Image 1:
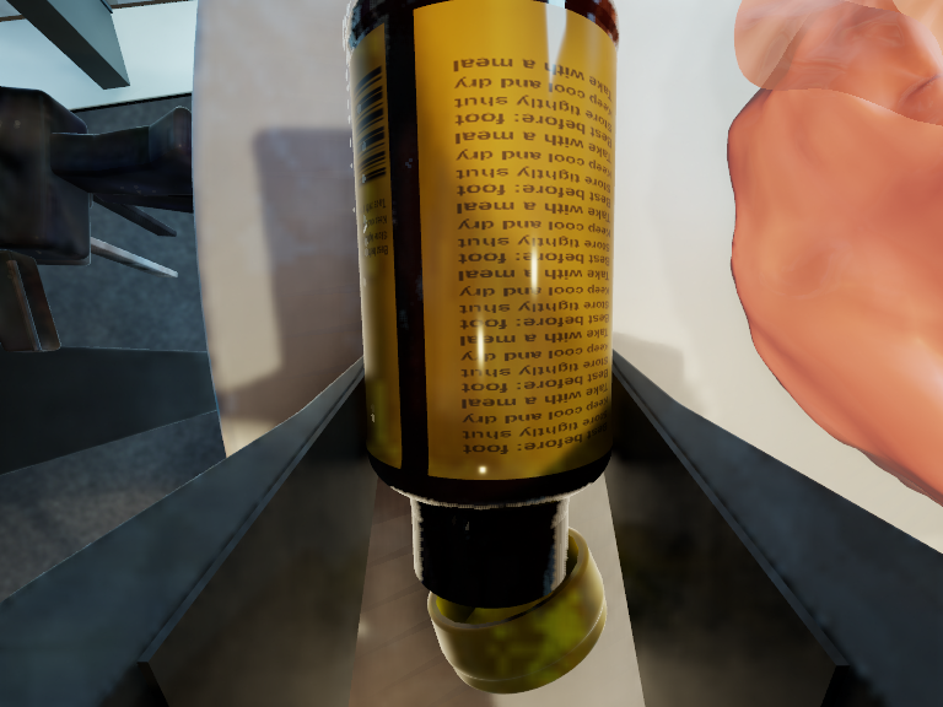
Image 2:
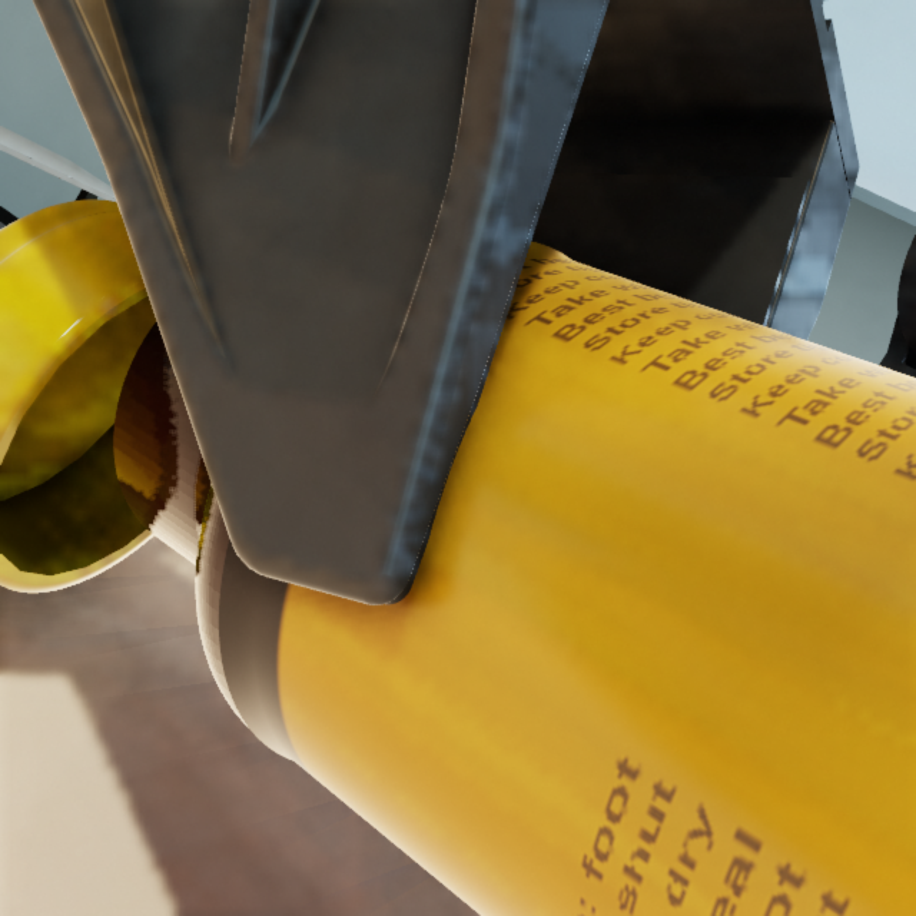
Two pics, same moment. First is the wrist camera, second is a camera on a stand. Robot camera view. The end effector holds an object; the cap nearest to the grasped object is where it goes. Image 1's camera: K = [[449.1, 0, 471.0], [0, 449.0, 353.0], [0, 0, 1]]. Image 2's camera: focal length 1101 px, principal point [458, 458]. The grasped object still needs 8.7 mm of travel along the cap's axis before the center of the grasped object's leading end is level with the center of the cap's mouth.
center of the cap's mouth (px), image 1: [506, 569]
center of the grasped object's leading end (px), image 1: [490, 556]
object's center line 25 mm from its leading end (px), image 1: [488, 444]
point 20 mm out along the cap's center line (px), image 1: [475, 491]
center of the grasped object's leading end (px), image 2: [255, 407]
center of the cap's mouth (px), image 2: [136, 433]
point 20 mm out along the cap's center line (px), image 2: [281, 542]
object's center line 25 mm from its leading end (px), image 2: [428, 504]
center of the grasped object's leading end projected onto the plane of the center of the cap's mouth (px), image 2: [193, 363]
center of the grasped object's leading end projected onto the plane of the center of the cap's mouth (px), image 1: [504, 593]
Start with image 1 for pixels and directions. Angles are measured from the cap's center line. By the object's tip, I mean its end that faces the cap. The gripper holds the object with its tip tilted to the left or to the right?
The tip is tilted to the left.
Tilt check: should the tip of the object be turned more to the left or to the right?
right
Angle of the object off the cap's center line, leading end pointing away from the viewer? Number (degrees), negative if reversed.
8
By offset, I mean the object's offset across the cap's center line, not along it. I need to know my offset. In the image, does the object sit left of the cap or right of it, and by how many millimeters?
Left of it, 2.3 mm
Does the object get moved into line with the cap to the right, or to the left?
right
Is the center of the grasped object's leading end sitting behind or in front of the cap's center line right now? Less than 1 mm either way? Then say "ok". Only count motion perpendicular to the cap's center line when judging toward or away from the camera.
in front
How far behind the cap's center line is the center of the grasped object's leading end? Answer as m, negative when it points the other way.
-0.0091
